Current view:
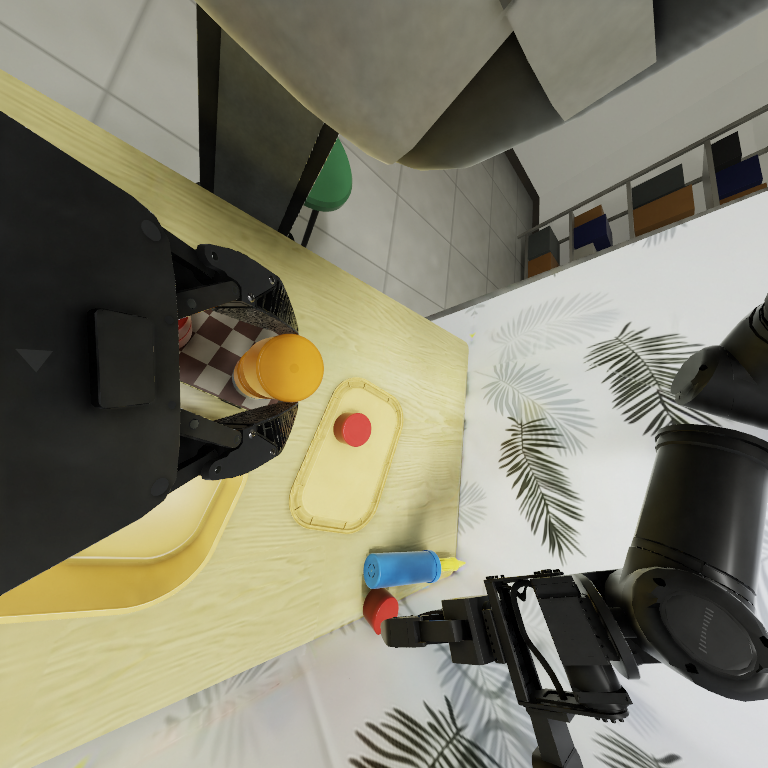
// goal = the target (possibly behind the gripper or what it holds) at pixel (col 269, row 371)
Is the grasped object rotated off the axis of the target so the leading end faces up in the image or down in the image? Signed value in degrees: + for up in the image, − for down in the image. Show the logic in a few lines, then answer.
Leading end at (276,368)
30 mm back along its center line: (290,368)
If it were straight, that would be at (286,363)
The difference has a component of 4.0 px down in the image
At about 1.23 px/mm, that's 4.0 / 1.23 = 3.3 mm
Its tail end leans asin(3.3 / 30) = 6° that way, so its leading end points up in the image
=> 6

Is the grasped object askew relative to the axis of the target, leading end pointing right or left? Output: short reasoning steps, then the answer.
Leading end at (276,368)
30 mm back along its center line: (290,368)
If it were straight, that would be at (286,363)
The difference has a component of 4.7 px right
At about 1.3 px/mm, that's 4.7 / 1.3 = 3.6 mm
Its tail end leans asin(3.6 / 30) = 7° that way, so its leading end points left
=> left

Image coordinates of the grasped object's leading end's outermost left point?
(242,365)

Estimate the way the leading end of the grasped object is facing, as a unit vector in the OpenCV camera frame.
[-0.70, -0.06, 0.71]

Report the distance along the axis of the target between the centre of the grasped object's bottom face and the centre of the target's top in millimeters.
Can't tell exactly when looking along the axis: about 11 to 38 mm. A side view would settle it.

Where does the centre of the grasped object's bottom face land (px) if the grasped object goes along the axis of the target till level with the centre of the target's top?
(269,371)
